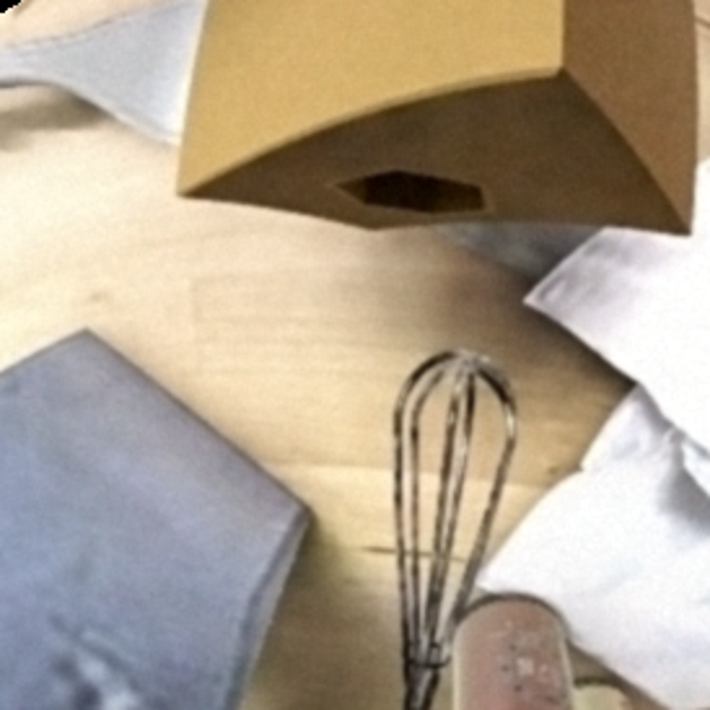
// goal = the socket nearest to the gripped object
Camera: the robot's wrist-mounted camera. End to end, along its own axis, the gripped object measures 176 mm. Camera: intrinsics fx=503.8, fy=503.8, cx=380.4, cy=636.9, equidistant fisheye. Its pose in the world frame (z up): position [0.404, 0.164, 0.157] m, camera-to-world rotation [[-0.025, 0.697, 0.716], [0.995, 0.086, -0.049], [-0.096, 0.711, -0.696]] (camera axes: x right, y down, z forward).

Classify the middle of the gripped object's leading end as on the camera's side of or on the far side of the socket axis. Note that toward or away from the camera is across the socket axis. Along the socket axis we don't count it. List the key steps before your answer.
Leading end at (468, 351), socket at (414, 194)
Gap along the axis ≈ 23.8 mm
Pushed straight in, it lands at (486, 194)
Its miss has a component of 8.5 px towards the camera
Scale that way ≈ 1.94 px/mm
Offset = 8.5 / 1.94 = 4.4 mm
So: Camera's side

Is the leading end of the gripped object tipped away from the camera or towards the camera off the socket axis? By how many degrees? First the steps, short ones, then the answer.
Leading end at (468, 351)
50 mm back along its center line: (423, 660)
If it were straight, that would be at (424, 650)
The difference has a component of 11.0 px towards the camera
At about 3.3 px/mm, that's 11.0 / 3.3 = 3.3 mm
Its rear end leans asin(3.3 / 50) = 4° that way, so its leading end points away from the camera
So: Away, 4°

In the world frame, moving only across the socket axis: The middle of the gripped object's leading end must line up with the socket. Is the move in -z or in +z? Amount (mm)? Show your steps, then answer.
Move right ≈ -9.8 mm, along [0.04, 1.00, 0.02]
Move away from the camera ≈ 4.4 mm, along [0.22, 0.01, -0.98]
z: -9.8 × 0.02 + 4.4 × -0.98 = -4.5 mm
So: -z, 4.5 mm

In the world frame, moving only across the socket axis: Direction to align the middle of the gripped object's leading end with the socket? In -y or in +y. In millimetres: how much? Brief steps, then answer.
Move right ≈ -9.8 mm, along [0.04, 1.00, 0.02]
Move away from the camera ≈ 4.4 mm, along [0.22, 0.01, -0.98]
y: -9.8 × 1.0 + 4.4 × 0.01 = -9.8 mm
So: -y, 9.8 mm

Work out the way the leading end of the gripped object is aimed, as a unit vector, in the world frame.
[-0.96, 0.05, -0.28]

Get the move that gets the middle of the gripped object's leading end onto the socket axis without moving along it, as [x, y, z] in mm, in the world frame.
[0.6, -9.7, -4.4]
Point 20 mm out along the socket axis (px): (402, 318)
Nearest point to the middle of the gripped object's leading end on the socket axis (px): (399, 343)
